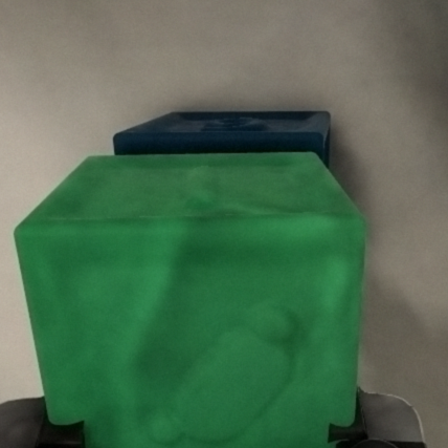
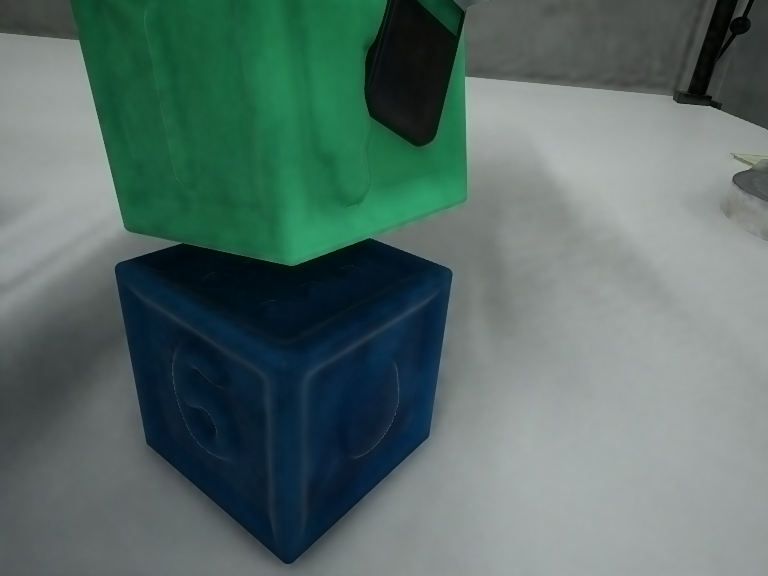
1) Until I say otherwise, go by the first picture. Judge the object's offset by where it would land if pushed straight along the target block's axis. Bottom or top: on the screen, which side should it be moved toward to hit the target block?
top

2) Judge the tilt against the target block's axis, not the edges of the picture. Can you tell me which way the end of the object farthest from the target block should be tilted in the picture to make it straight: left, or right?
Left
